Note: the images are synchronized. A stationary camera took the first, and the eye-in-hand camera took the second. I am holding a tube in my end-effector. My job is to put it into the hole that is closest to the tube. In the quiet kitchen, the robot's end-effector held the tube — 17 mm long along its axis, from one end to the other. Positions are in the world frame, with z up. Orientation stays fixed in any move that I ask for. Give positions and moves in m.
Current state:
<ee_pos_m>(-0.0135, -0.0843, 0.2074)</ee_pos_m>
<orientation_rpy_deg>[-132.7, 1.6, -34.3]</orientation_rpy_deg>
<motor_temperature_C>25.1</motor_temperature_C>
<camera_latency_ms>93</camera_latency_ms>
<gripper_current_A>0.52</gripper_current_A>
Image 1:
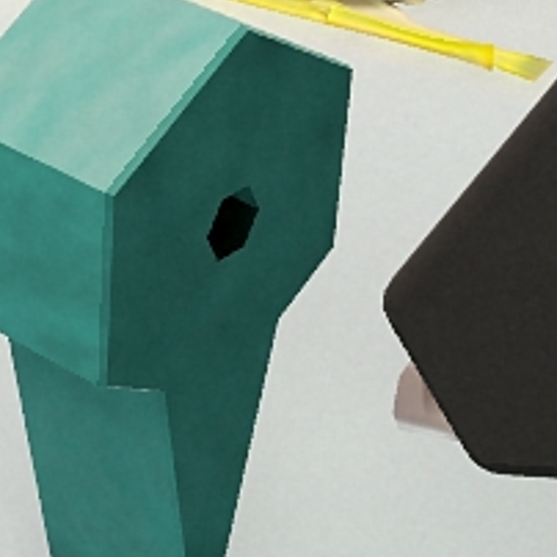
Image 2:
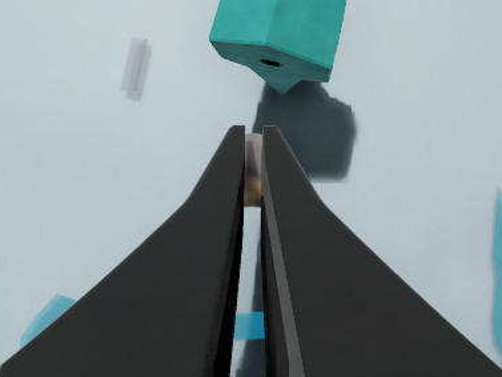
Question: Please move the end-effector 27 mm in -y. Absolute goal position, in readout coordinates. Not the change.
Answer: (-0.0135, -0.1113, 0.2074)
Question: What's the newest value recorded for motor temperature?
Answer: 25.1 C
